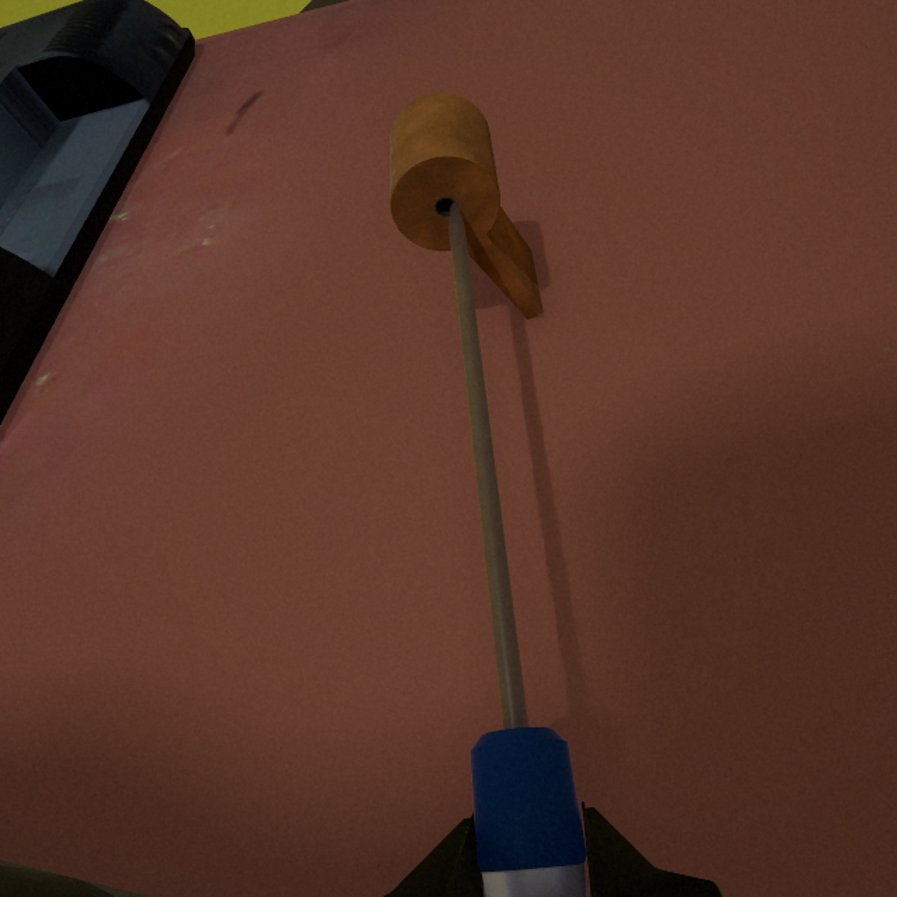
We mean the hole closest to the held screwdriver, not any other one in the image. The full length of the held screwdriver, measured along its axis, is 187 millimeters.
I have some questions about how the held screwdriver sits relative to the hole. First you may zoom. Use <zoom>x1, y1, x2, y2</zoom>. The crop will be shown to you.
<zoom>390, 140, 540, 290</zoom>
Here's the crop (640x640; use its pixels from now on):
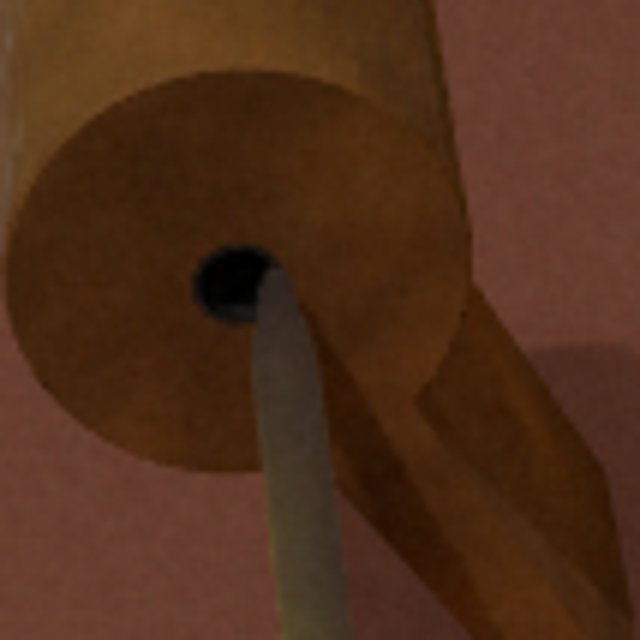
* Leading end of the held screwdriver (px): (274, 278)
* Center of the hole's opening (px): (238, 285)
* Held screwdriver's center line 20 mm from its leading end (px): (301, 504)
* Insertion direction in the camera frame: [-0.05, -0.82, 0.57]
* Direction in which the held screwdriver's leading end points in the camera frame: [-0.07, -0.85, 0.53]
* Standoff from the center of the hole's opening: 0.000 m
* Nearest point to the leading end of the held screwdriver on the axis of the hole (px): (238, 286)
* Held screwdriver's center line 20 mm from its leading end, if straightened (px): (294, 490)
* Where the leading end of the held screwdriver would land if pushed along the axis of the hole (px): (273, 276)
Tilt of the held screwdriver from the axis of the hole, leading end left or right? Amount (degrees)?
Left, 1°
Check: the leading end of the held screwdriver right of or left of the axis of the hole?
Right
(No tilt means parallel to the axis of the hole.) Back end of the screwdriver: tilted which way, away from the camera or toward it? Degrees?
Away from the camera, 3°
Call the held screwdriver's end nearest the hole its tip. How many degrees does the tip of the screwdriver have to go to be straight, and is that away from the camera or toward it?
3°, away from the camera
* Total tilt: 3°
